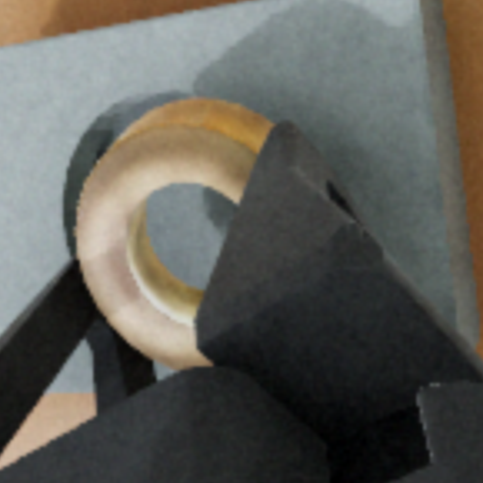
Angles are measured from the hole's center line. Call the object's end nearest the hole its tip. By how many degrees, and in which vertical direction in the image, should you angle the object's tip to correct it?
15° down
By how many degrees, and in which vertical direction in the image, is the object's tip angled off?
15° up
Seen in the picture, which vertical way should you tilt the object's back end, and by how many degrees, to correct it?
Up, 15°
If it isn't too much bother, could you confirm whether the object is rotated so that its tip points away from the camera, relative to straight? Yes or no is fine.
Yes
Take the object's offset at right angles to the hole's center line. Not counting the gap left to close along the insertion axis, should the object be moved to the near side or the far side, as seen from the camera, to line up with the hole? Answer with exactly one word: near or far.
far
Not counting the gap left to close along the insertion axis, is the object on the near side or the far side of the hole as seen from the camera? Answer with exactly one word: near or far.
near
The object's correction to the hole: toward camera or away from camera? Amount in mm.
Away from camera, 13.1 mm.
